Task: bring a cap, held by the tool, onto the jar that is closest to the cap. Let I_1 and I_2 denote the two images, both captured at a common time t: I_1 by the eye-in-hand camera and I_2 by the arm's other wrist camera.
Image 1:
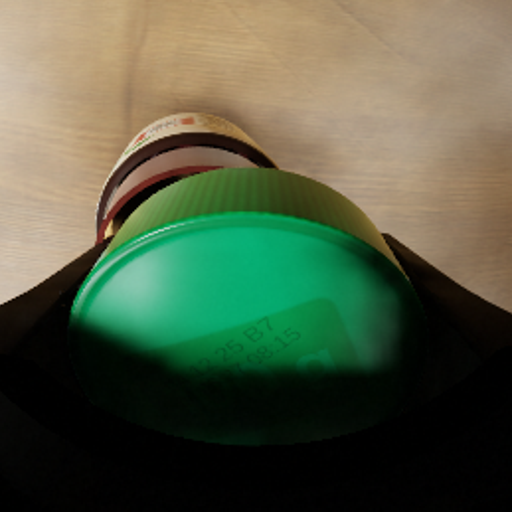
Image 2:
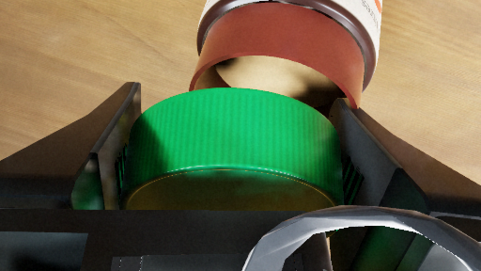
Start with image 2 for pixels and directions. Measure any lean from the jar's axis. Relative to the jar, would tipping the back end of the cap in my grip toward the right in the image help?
No

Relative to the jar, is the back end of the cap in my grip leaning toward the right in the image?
Yes

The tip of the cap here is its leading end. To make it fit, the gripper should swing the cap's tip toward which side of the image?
Right

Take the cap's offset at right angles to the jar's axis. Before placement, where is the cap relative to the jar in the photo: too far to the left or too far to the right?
It's too far to the left.
